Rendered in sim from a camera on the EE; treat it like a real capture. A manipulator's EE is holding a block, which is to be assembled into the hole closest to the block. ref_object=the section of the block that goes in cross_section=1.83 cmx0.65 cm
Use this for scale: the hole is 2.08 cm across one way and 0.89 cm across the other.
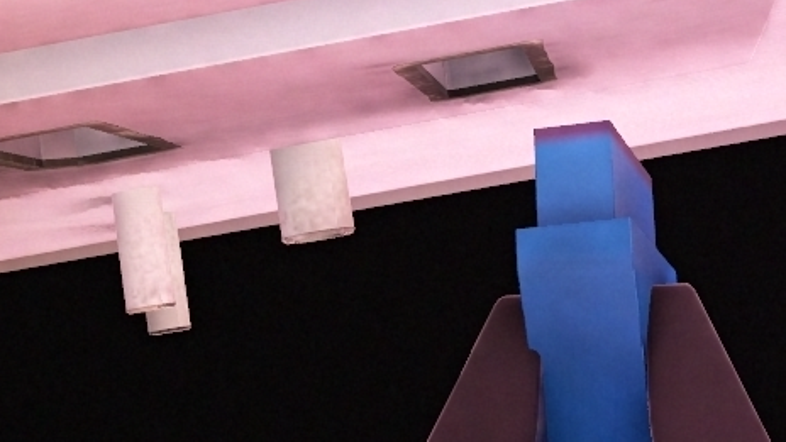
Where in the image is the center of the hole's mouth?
[482, 74]
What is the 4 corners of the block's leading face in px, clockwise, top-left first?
[533, 128], [609, 119], [651, 178], [583, 185]
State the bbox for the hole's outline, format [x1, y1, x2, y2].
[413, 46, 541, 97]
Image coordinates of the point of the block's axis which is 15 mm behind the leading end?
[604, 324]
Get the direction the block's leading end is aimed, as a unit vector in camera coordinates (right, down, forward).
[-0.04, -0.94, 0.34]
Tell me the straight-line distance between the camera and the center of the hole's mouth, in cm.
13.1 cm
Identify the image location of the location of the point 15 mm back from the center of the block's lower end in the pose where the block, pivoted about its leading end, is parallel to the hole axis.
[626, 325]
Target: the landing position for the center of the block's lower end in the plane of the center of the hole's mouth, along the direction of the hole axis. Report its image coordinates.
[579, 63]
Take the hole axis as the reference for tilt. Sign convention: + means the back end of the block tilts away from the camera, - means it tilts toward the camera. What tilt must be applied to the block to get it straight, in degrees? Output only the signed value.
+12
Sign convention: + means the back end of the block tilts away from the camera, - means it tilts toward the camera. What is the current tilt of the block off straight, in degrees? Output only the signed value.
-12
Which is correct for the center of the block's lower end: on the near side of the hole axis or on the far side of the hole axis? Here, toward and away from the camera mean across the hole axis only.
Far side
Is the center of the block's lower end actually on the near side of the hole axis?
No
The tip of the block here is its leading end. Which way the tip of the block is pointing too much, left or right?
It points too much to the right.
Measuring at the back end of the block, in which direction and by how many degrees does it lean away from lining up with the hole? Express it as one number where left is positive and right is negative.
+7°
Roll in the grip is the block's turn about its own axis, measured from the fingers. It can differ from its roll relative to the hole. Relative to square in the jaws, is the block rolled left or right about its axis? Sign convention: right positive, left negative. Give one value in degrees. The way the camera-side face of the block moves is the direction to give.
-8
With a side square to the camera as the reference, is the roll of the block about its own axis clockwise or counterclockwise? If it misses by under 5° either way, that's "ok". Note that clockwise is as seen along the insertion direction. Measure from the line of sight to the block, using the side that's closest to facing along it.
Counterclockwise
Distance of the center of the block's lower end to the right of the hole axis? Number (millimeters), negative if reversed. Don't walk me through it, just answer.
8.5
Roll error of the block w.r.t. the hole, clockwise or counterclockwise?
Counterclockwise
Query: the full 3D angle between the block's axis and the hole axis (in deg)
14
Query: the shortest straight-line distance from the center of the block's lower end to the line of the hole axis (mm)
9.2
